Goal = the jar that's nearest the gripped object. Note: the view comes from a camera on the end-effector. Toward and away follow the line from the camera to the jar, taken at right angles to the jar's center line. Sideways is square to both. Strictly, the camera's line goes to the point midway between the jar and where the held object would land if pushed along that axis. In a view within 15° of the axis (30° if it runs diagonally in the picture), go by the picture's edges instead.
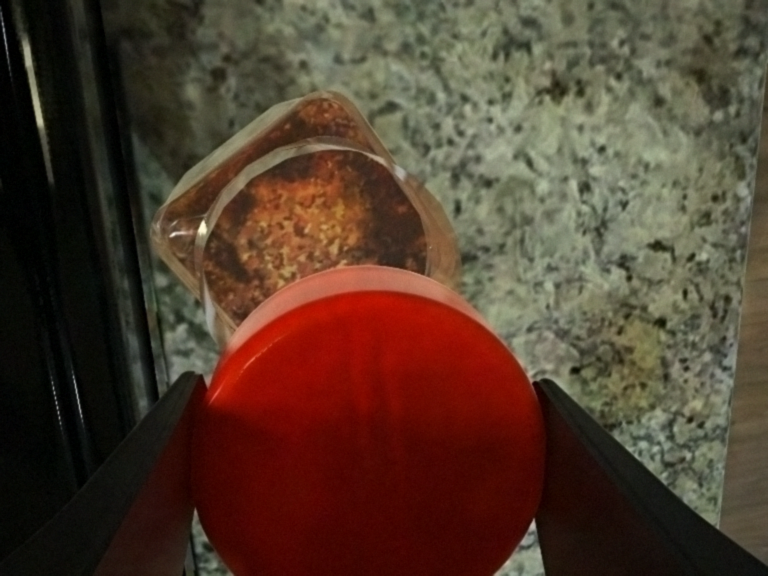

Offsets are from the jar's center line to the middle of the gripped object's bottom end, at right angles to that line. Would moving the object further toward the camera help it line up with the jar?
Yes

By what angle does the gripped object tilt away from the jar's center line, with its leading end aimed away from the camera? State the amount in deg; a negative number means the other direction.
7

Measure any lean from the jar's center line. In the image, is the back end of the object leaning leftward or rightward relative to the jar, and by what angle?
Leftward, 5°

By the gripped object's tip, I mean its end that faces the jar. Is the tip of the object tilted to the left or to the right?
The tip is tilted to the right.

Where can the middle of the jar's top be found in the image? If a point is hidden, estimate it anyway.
[337, 285]

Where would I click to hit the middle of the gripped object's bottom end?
[364, 417]

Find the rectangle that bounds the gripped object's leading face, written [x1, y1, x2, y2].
[207, 265, 514, 556]

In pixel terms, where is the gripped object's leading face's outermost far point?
[428, 540]

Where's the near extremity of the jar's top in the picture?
[274, 163]

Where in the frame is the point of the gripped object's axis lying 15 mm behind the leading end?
[370, 452]

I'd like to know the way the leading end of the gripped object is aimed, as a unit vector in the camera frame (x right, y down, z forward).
[-0.10, -0.19, 0.98]

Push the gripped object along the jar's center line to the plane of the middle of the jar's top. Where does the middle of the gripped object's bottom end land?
[353, 392]

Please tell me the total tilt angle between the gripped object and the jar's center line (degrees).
8
